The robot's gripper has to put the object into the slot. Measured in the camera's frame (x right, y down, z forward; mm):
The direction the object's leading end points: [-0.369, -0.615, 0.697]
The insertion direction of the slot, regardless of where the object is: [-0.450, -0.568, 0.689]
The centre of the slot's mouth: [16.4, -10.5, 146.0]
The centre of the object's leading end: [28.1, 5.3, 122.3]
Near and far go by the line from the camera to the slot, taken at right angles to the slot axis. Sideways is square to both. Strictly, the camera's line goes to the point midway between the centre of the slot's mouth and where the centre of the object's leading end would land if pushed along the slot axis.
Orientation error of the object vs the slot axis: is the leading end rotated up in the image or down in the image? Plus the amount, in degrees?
5° up
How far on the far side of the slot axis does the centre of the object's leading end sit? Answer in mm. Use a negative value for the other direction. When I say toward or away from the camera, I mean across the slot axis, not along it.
-3.7
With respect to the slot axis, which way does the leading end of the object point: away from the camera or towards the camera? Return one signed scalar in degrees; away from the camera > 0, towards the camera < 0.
2
